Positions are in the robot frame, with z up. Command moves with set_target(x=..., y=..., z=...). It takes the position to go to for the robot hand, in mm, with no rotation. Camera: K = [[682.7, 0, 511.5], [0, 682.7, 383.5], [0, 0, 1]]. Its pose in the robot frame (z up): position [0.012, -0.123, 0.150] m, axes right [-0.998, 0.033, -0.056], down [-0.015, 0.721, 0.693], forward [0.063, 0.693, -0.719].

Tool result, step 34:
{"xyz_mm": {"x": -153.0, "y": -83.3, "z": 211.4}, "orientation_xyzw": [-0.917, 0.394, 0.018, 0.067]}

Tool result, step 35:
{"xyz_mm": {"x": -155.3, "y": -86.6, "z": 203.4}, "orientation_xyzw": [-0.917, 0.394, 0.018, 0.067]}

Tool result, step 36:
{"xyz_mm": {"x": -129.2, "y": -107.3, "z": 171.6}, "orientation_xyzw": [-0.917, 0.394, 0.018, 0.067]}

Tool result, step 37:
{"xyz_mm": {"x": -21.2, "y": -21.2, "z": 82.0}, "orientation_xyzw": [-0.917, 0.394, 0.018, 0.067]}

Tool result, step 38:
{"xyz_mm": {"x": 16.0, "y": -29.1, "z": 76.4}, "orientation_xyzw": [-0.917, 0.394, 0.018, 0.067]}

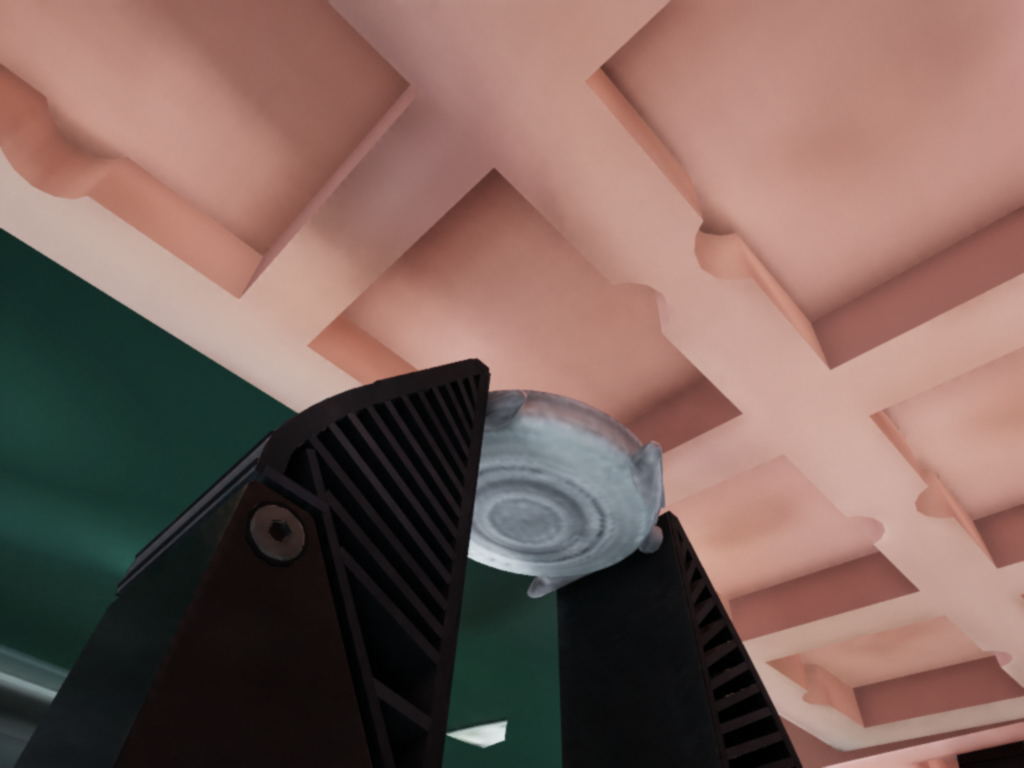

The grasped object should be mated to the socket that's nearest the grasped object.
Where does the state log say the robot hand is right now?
{"x": 16.0, "y": -29.1, "z": 76.4}

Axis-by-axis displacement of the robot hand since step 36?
{"x": 145.2, "y": 78.2, "z": -95.2}

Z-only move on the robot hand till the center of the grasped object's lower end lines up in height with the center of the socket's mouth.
set_target(x=16.0, y=-29.1, z=39.0)

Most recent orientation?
[-0.917, 0.394, 0.018, 0.067]
